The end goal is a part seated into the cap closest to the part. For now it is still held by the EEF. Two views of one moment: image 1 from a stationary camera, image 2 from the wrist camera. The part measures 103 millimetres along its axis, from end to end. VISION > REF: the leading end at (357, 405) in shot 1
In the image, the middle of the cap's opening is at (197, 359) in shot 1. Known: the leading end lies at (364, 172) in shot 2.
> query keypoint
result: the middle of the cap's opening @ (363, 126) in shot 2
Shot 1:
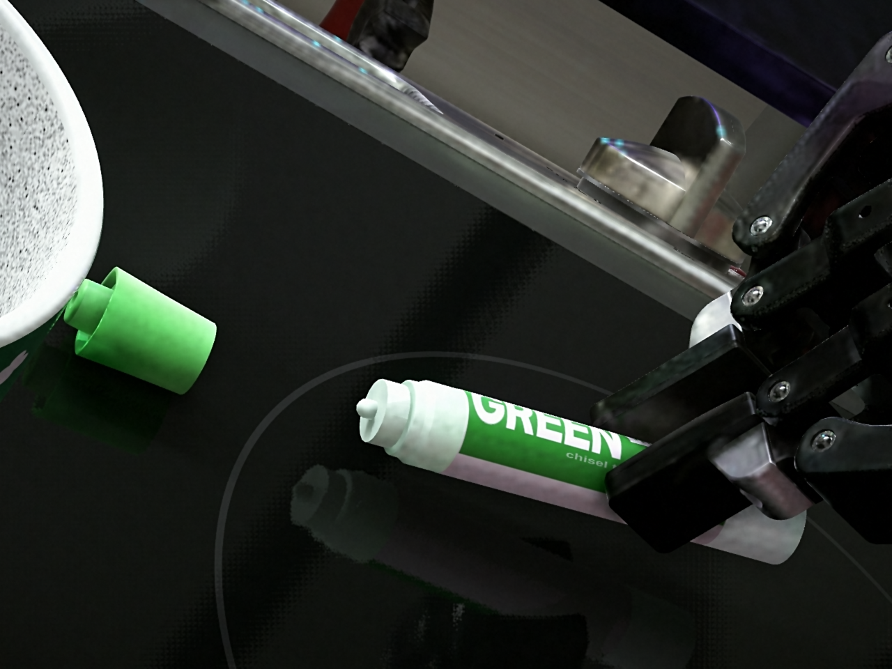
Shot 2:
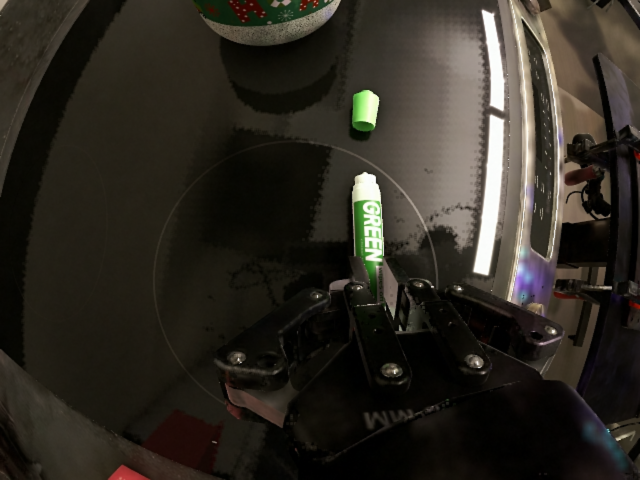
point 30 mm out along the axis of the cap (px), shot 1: (327, 421)
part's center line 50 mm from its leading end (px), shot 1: (571, 464)
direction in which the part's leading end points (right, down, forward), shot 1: [-0.89, -0.26, -0.37]
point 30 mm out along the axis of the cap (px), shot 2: (358, 166)
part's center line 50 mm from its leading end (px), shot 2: (368, 249)
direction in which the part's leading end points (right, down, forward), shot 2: [-0.02, -0.99, 0.14]
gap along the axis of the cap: 35 mm
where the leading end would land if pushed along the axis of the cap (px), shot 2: (369, 124)
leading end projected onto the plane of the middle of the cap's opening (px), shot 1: (208, 334)
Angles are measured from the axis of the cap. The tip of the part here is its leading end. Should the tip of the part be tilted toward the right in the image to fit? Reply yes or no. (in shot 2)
yes
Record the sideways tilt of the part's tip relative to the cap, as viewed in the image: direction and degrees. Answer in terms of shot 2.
Left, 10°
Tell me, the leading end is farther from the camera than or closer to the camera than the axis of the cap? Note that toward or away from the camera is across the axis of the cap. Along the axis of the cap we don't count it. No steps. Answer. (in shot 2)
closer
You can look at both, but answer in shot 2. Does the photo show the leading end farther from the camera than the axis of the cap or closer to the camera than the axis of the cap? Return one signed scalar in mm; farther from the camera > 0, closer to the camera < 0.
-3
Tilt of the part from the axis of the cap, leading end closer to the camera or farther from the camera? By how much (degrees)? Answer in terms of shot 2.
farther, 4 degrees
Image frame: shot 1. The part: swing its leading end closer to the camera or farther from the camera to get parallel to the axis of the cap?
farther
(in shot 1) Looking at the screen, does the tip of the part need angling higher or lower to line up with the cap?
Higher
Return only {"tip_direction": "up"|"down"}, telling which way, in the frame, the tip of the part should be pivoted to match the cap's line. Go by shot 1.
{"tip_direction": "up"}
